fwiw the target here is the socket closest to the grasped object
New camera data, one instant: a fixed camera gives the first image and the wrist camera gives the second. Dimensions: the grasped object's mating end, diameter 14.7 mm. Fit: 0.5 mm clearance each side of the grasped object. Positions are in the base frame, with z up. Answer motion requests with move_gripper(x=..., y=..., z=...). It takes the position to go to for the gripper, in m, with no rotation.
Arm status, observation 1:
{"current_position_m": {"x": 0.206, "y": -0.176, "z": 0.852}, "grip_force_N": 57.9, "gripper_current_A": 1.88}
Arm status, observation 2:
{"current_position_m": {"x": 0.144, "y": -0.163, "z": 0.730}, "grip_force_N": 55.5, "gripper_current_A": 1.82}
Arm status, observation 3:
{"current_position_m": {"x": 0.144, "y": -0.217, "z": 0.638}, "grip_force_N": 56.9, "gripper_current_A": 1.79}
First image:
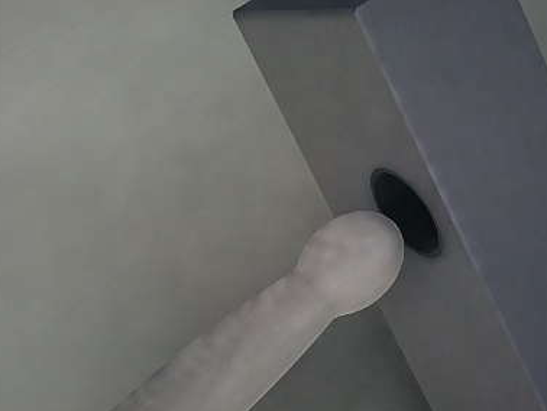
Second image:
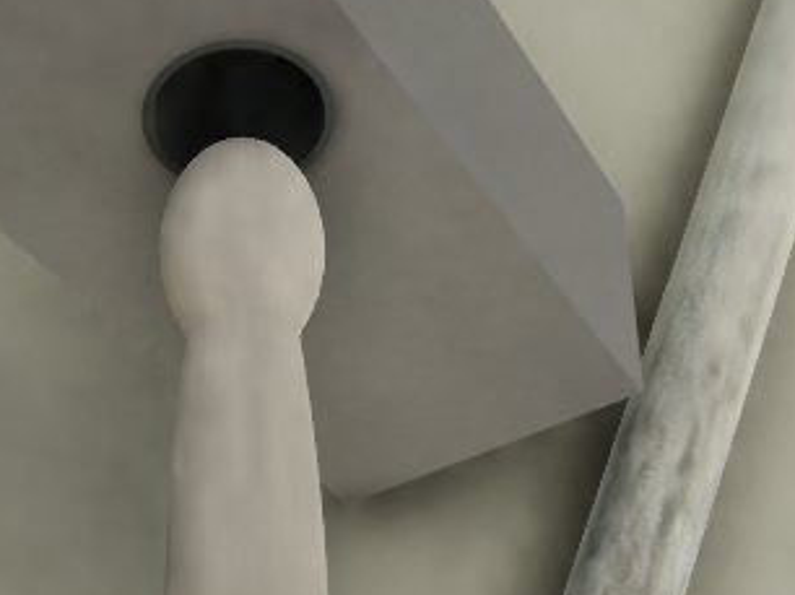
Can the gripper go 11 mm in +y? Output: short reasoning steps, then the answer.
Now at {"x": 0.144, "y": -0.217, "z": 0.638}
Move by {"x": 0.000, "y": 0.011, "z": 0.000}
x: 0.144 + 0.000 = 0.144
y: -0.217 + 0.011 = -0.206
z: 0.638 + 0.000 = 0.638
So: move_gripper(x=0.144, y=-0.206, z=0.638)
